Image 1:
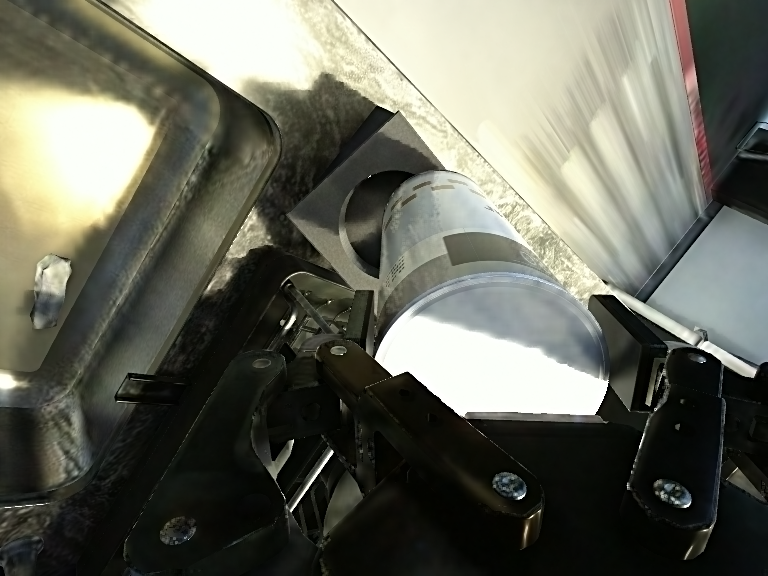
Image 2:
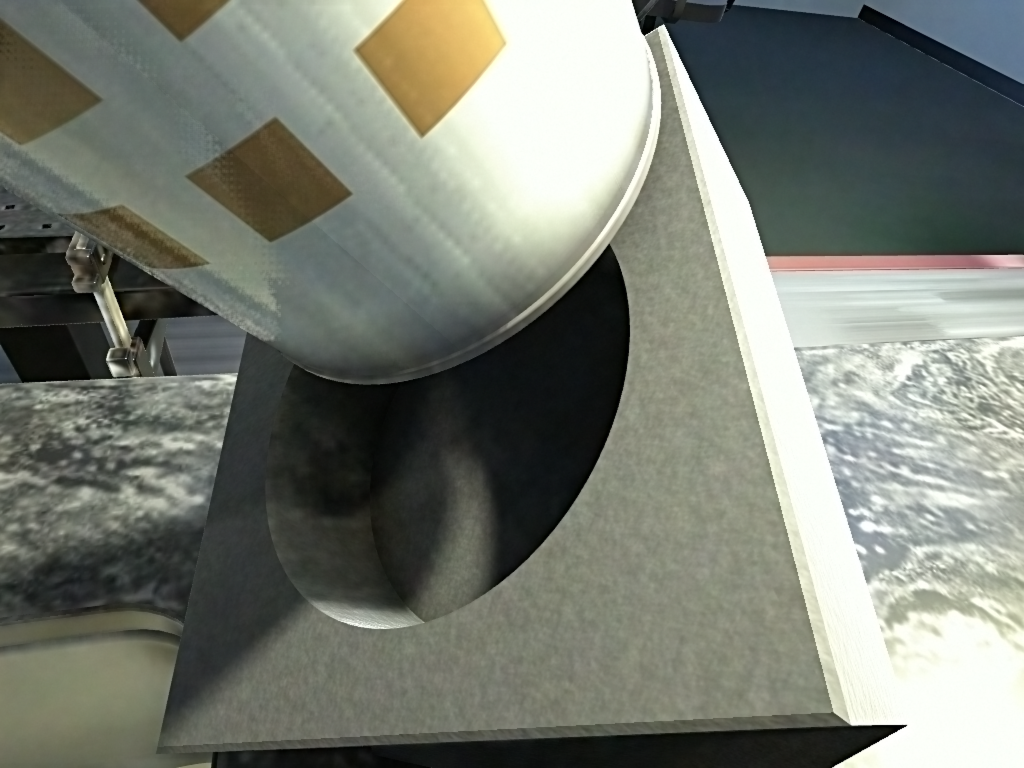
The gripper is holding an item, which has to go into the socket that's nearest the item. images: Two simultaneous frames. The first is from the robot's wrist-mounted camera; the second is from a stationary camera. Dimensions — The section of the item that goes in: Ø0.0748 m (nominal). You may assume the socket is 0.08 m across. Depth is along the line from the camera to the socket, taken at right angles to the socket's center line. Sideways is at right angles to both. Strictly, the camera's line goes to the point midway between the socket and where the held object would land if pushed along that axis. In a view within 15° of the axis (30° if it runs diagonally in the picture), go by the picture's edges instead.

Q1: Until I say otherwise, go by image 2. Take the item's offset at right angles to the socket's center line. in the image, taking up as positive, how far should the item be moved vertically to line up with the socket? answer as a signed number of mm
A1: -29.2 mm
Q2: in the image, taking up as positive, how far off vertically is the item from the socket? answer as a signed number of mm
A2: +29.2 mm
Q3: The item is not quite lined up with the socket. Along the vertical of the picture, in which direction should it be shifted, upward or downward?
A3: Downward
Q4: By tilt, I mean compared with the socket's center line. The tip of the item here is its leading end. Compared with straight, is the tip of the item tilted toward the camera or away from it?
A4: The tip is tilted 8° away from the camera.
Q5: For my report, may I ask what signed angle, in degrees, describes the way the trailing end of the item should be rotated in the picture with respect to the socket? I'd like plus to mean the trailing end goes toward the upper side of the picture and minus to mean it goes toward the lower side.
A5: -5°
